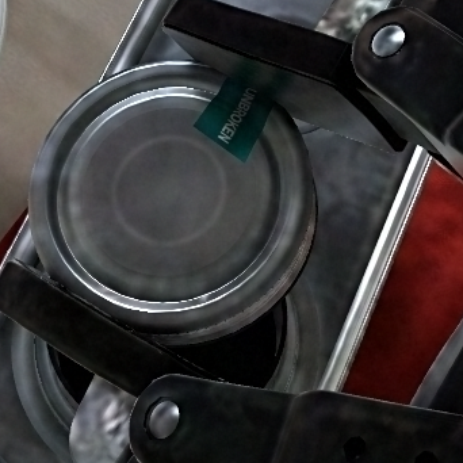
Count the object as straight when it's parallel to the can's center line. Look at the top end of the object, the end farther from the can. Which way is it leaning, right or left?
Left
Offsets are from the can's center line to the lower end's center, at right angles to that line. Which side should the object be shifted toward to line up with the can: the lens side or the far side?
the lens side
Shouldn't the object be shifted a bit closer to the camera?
Yes
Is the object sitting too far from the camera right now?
Yes
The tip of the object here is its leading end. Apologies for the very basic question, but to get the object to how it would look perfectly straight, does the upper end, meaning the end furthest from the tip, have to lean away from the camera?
Yes
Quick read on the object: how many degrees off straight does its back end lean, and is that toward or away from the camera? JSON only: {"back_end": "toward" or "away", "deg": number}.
{"back_end": "toward", "deg": 2}
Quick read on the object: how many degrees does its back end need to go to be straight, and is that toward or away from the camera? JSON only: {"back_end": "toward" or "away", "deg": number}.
{"back_end": "away", "deg": 2}
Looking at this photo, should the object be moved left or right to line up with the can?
It should be moved left.
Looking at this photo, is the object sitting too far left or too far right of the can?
It's sitting too far right.
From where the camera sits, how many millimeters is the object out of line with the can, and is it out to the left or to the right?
2.6 mm, to the right
